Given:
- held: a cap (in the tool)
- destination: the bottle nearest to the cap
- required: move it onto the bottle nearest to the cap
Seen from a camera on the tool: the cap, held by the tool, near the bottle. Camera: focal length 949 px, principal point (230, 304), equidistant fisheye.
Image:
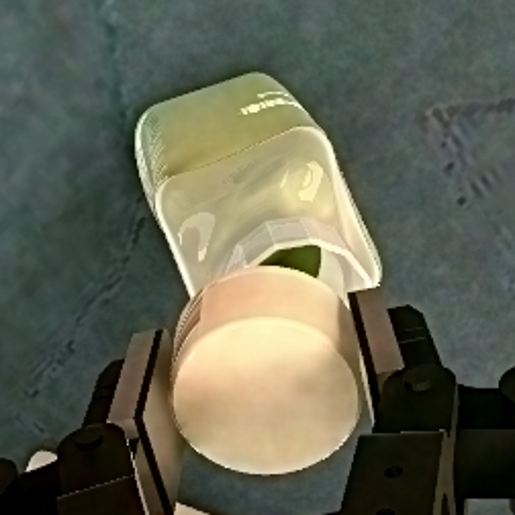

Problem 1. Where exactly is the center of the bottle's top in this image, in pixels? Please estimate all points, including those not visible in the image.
(302, 308)
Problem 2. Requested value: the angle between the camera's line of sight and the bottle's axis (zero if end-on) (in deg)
25°
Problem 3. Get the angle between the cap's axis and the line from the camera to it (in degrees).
32°
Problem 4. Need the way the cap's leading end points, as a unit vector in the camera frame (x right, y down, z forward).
[0.04, -0.49, 0.87]
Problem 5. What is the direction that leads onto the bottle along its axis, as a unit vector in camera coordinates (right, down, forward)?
[-0.09, -0.39, 0.92]
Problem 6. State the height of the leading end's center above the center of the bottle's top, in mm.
13.6 mm
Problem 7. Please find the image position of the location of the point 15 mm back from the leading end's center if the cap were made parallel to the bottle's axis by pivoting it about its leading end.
(275, 380)
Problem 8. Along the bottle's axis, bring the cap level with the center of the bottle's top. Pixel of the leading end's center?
(259, 321)
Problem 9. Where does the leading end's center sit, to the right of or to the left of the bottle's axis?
left
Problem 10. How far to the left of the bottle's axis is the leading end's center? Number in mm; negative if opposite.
+10.0
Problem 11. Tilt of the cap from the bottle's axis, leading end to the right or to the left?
right
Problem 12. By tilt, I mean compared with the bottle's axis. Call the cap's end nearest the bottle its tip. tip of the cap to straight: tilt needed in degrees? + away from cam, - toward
+4°
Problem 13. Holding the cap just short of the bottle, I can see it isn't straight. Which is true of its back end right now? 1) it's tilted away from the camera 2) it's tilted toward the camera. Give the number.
1
